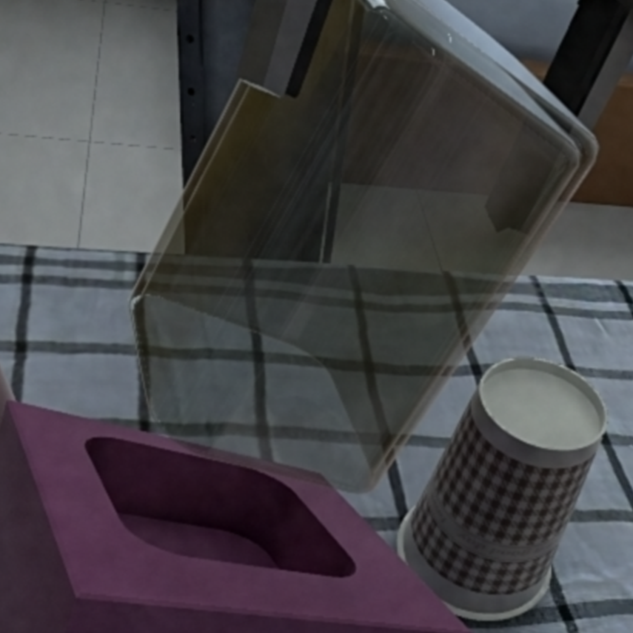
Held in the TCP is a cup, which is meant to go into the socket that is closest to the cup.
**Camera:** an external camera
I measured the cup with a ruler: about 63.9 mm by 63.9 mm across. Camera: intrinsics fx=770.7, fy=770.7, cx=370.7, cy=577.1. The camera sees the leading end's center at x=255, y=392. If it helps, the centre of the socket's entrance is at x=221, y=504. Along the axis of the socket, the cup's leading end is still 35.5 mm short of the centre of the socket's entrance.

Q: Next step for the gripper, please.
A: Swing the cup's back end 9° left and 17° away from the camera, pivoting on its leading end. Shift the cup 2.1 mm right and 7.8 mm away from the camera. Then push it straight in.

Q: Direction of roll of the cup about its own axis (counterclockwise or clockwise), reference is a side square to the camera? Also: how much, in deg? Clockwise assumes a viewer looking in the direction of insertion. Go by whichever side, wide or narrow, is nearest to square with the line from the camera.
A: counterclockwise, 29°
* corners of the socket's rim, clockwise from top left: x=75, y=428, x=279, y=474, x=372, y=582, x=134, y=549
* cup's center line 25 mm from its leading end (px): x=301, y=314
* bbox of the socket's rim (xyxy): [75, 428, 372, 582]
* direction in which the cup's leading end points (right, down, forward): [-0.53, 0.62, 0.57]
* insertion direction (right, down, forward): [-0.40, 0.84, 0.37]
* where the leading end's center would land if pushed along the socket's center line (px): x=211, y=511
